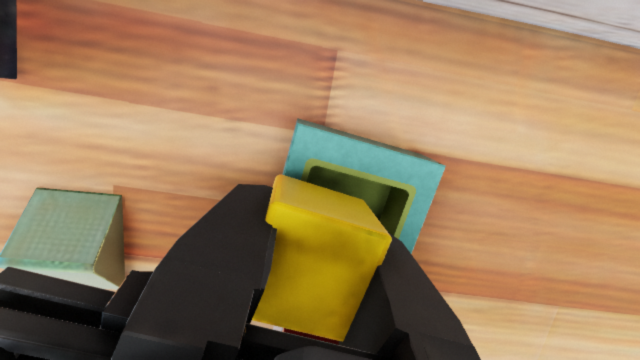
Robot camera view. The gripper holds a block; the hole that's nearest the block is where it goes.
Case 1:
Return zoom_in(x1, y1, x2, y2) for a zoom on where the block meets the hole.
zoom_in(110, 40, 430, 360)
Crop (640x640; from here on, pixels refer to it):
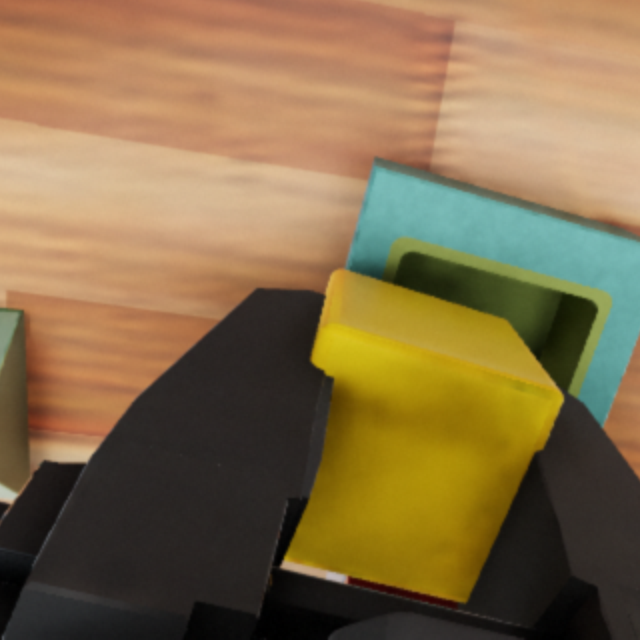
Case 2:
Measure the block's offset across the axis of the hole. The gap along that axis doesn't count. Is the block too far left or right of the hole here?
left
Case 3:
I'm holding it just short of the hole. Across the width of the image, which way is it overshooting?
To the left.
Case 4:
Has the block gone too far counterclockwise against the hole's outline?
No
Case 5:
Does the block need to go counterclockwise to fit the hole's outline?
Yes
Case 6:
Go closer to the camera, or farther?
Farther.
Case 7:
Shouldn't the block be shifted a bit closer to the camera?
No
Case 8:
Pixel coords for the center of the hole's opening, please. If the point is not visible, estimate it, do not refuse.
(472, 372)
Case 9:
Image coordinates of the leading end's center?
(394, 379)
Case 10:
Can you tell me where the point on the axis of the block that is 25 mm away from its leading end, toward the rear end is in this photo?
(405, 458)
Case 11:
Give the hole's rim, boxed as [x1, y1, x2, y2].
[347, 248, 601, 482]
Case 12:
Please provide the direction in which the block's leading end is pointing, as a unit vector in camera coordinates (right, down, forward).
[-0.09, -0.23, 0.97]
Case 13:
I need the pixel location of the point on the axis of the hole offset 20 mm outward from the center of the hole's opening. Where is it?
(494, 431)
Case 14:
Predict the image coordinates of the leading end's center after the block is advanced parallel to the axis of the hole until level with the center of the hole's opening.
(394, 371)
